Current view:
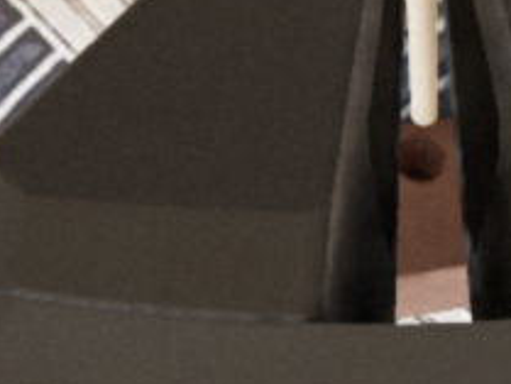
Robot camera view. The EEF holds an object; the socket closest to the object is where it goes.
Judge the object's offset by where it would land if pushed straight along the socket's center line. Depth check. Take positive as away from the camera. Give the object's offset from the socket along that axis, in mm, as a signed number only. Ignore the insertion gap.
+7.0
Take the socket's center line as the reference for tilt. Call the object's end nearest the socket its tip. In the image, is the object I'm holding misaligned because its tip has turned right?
Yes
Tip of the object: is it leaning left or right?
Right.
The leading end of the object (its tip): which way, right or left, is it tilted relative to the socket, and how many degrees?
Right, 9°
